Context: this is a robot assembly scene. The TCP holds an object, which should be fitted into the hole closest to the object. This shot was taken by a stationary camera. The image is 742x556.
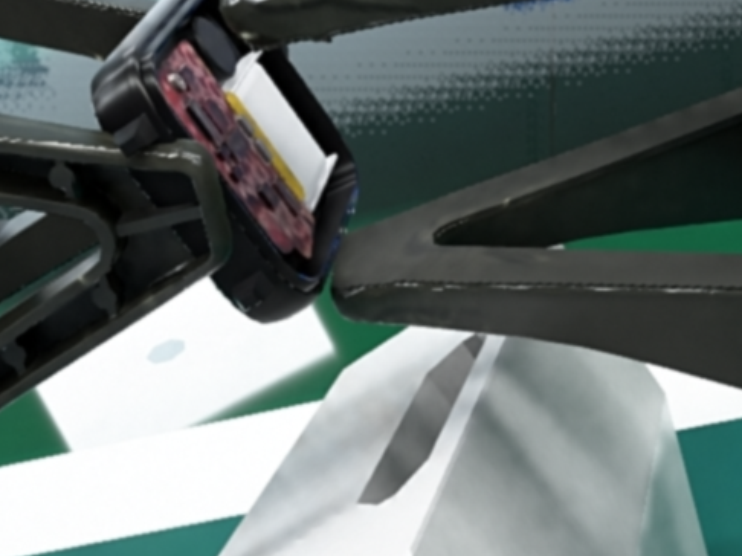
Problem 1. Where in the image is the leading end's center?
[321, 260]
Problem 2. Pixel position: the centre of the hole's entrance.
[427, 412]
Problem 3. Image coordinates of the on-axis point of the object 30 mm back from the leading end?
[181, 70]
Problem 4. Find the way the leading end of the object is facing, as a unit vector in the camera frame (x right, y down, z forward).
[0.56, 0.74, 0.37]
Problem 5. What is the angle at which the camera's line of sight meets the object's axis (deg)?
76 degrees
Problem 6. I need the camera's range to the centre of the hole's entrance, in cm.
22.7 cm
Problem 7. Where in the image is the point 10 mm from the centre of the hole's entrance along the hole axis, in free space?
[384, 354]
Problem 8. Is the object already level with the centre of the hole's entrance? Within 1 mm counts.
no
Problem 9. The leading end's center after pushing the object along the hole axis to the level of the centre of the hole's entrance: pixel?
[433, 412]
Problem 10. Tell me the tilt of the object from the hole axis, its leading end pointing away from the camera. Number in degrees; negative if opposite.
9
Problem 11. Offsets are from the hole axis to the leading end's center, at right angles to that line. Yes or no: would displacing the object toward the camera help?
No
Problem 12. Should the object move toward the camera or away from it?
away
